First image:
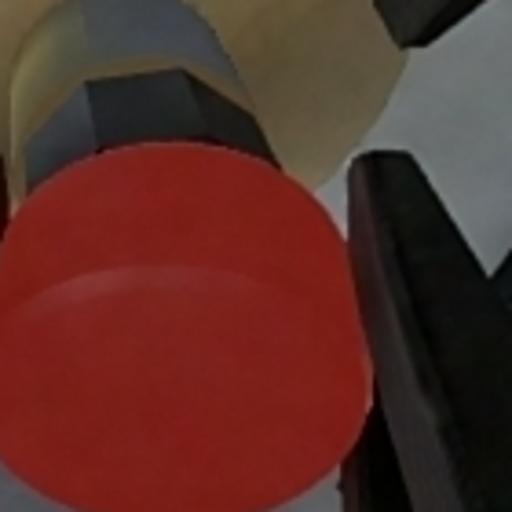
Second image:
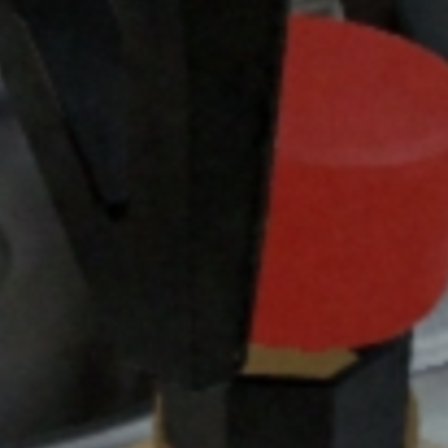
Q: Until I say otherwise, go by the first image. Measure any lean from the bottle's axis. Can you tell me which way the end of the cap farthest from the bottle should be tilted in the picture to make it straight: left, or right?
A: Right
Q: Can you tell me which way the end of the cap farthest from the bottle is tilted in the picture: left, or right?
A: Left
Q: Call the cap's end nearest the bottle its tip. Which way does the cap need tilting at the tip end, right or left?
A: Left
